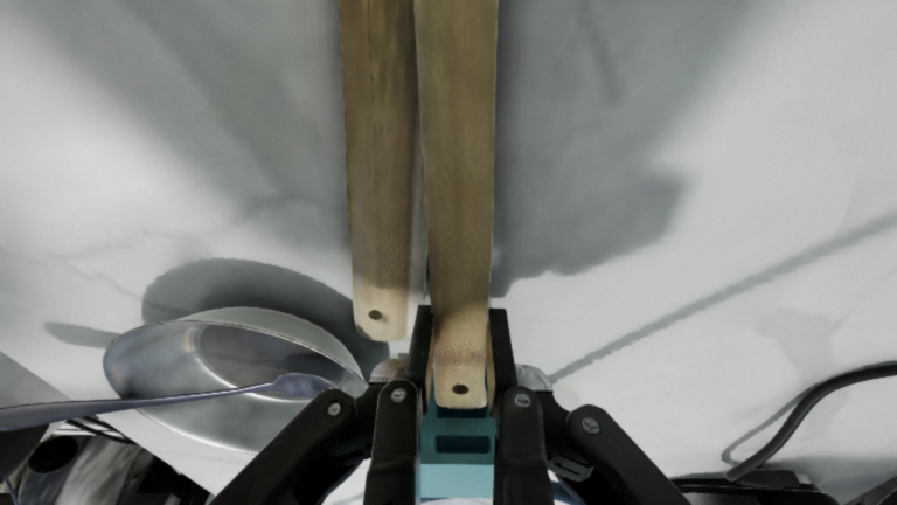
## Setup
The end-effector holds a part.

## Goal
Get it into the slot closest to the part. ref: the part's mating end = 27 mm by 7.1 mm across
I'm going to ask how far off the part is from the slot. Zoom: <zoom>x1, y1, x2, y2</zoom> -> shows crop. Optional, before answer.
<zoom>360, 290, 540, 470</zoom>
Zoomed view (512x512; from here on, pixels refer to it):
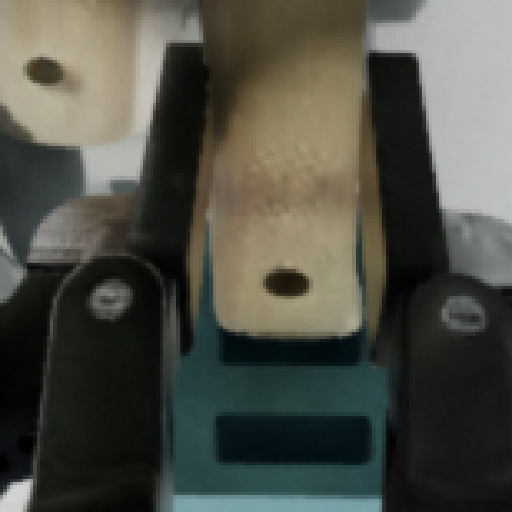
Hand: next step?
Swing the part's tail end 2.4° toward the viewer, pivoting on its leading end. Move the part 1.7 mm toward the viewer. Then slide it straight in.
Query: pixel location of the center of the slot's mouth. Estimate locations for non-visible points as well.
(291, 343)
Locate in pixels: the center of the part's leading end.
(289, 326)
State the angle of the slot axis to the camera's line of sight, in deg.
27.3°
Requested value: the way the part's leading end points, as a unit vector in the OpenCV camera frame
[0.02, 0.83, 0.56]
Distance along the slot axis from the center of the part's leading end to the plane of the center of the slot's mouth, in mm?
3.0 mm
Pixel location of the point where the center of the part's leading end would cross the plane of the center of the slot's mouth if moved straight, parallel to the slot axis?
(289, 334)
